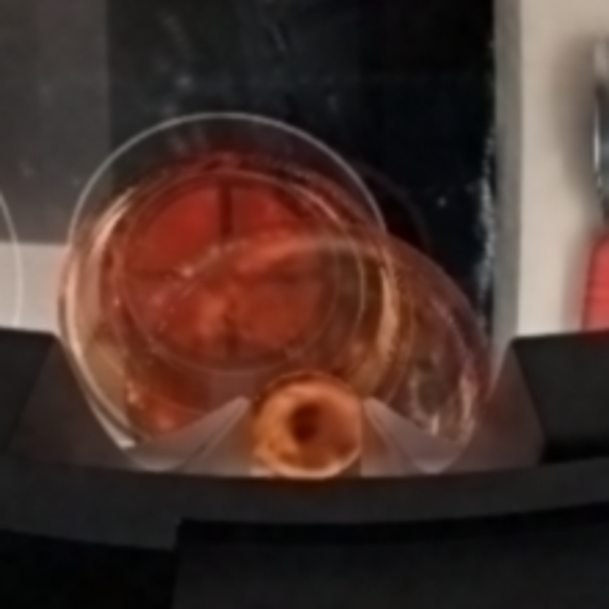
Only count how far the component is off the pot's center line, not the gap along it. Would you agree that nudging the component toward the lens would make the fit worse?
No

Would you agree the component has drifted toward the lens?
No

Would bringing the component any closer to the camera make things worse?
No

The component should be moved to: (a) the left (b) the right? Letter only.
a

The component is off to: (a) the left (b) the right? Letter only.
b

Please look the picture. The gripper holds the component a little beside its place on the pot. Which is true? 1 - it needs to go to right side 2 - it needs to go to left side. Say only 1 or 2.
2

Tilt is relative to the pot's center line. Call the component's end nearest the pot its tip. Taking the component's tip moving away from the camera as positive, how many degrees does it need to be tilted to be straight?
-11°

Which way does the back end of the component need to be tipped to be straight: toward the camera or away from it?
The back end needs to be tipped away from the camera.

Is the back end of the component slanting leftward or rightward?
It slants leftward.
